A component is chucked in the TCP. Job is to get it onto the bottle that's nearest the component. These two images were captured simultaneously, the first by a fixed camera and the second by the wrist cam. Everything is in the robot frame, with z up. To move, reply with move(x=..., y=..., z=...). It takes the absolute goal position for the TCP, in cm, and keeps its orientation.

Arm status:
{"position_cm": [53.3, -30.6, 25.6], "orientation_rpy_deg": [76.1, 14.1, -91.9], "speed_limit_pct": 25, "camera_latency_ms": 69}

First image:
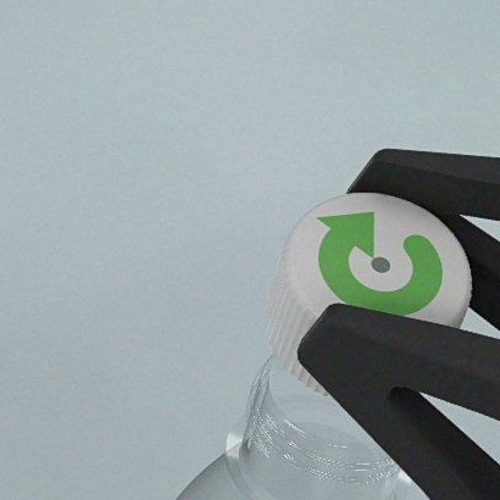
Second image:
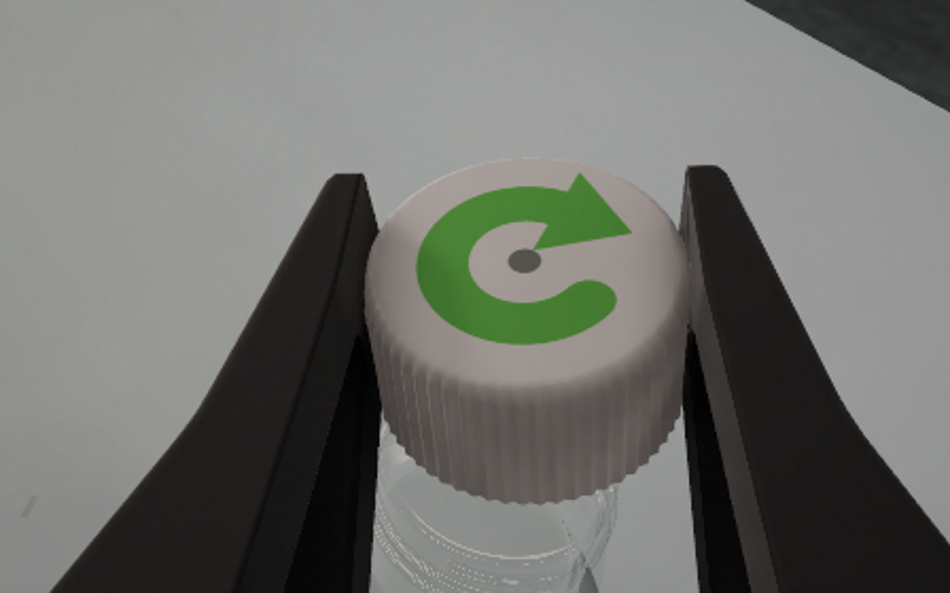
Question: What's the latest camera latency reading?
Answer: 69 ms
